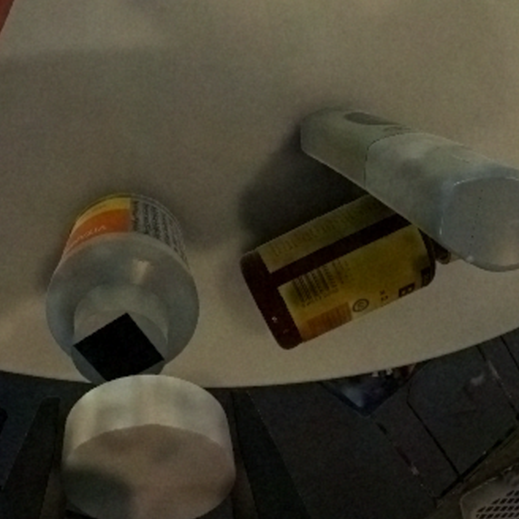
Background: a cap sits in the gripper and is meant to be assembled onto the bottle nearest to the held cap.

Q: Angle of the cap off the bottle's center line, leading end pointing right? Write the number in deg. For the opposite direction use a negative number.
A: -1
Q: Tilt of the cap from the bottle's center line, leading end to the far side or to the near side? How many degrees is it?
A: Near side, 5 degrees
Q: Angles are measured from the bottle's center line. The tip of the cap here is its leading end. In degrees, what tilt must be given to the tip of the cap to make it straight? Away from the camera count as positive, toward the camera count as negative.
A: +5°
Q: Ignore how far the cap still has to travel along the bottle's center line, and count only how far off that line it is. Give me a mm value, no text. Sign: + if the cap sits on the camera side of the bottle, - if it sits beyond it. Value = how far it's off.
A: 4.7
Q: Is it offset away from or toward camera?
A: Toward
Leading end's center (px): (146, 435)
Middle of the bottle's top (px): (119, 352)
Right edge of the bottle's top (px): (168, 353)
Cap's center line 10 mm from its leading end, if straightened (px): (147, 466)
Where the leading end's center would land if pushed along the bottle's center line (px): (145, 340)
